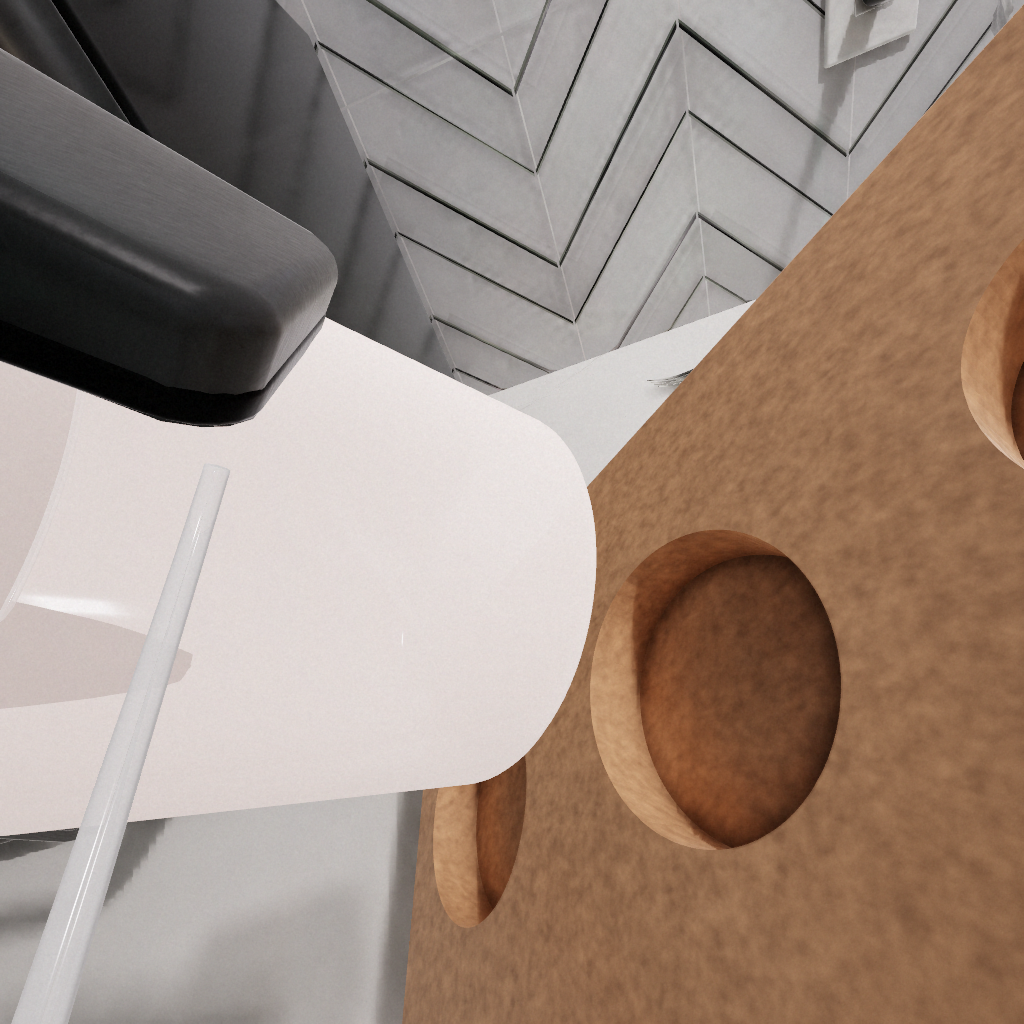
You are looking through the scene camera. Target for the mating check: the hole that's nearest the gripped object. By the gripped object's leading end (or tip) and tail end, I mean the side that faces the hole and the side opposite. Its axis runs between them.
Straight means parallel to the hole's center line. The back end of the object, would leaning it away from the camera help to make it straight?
Yes

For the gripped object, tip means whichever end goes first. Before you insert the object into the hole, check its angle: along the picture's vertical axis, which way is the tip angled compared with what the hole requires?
Up

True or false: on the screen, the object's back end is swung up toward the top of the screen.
False

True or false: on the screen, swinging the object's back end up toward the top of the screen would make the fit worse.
False

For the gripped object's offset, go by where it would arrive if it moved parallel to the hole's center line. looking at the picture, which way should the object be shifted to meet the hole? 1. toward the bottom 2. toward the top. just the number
1

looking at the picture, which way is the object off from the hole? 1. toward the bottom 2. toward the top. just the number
2
